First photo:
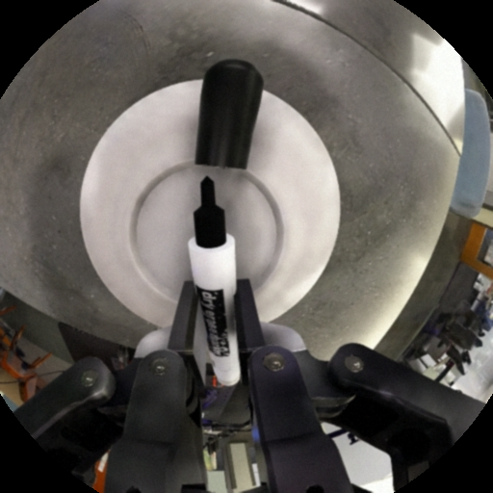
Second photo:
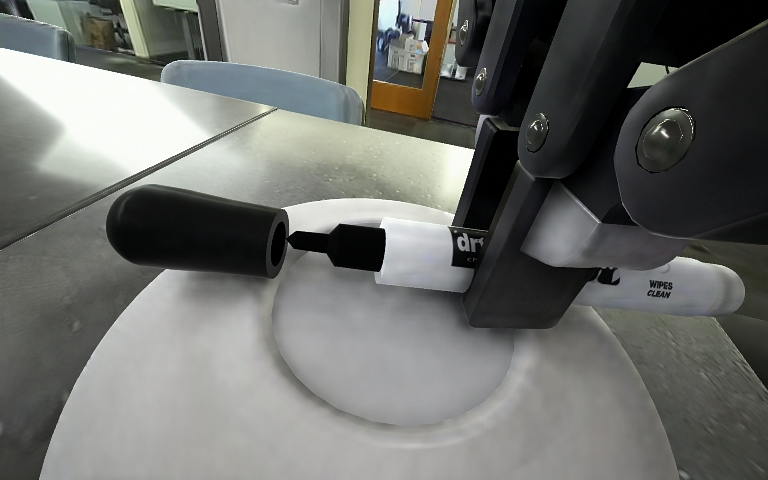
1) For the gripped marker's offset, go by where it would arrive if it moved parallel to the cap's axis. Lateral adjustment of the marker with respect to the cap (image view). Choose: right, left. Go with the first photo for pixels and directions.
Right
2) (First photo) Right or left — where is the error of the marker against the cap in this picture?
Left
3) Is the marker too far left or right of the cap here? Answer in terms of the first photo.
left
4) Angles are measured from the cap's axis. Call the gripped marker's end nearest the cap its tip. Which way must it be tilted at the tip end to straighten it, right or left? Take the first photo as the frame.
right
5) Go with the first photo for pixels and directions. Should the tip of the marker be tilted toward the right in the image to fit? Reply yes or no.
yes
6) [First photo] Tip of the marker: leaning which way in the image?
Left
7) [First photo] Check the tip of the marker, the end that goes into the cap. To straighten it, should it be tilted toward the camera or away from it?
Away from it
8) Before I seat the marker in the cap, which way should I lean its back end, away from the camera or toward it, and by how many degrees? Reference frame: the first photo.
Toward the camera, by 5 degrees.
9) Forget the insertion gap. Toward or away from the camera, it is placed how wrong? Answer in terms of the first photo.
Too much toward the camera
